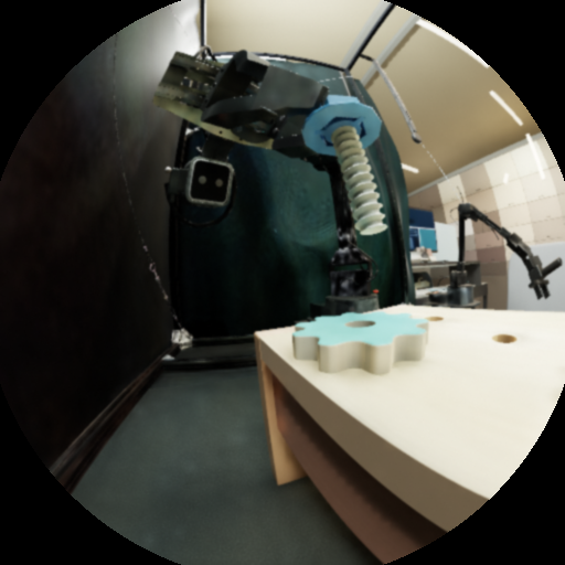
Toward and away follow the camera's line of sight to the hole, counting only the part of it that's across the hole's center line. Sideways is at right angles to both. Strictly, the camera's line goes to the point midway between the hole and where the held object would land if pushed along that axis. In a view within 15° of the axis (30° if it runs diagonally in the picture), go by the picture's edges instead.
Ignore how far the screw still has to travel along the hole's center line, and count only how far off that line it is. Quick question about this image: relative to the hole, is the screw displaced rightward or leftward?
It's displaced rightward.

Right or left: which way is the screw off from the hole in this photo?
It's off to the right.

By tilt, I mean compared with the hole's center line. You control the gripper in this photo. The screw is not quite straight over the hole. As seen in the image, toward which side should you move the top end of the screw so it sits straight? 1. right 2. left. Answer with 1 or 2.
1

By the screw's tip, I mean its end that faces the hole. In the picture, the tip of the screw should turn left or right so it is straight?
left

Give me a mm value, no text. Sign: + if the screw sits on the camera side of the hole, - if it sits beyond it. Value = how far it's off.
5.4
